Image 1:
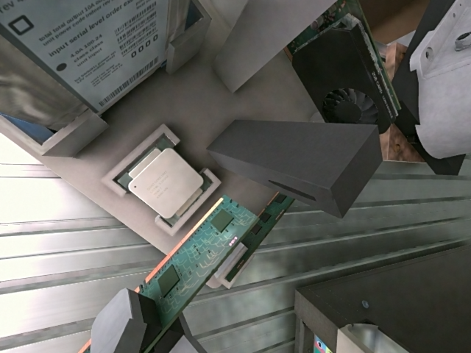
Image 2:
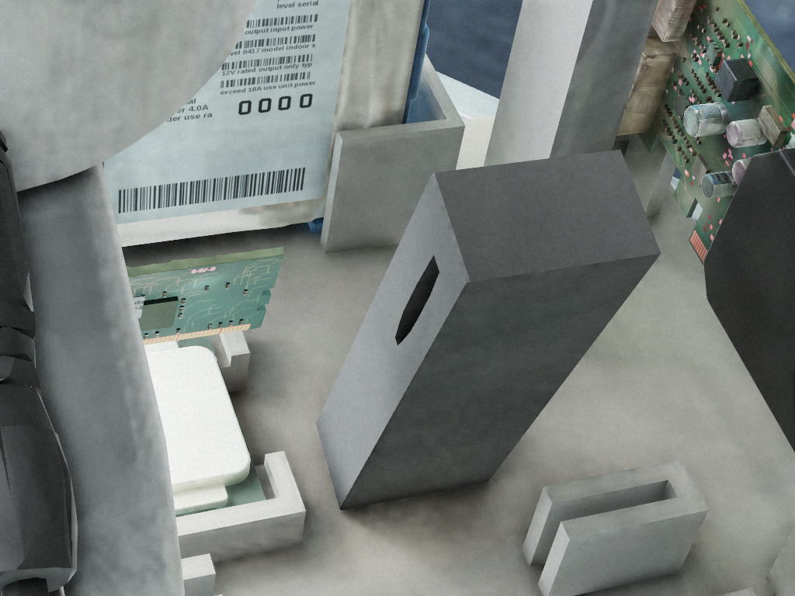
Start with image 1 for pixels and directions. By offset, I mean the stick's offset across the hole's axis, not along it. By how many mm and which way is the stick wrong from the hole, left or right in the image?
14 mm left

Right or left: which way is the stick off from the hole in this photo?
It's off to the left.

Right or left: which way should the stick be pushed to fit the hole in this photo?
It should be pushed to the right.

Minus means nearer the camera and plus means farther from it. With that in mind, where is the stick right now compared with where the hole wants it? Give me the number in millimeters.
-3 mm

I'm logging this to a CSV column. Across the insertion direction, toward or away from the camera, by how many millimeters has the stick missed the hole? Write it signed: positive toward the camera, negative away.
3

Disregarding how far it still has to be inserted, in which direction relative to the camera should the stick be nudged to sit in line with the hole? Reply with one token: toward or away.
away
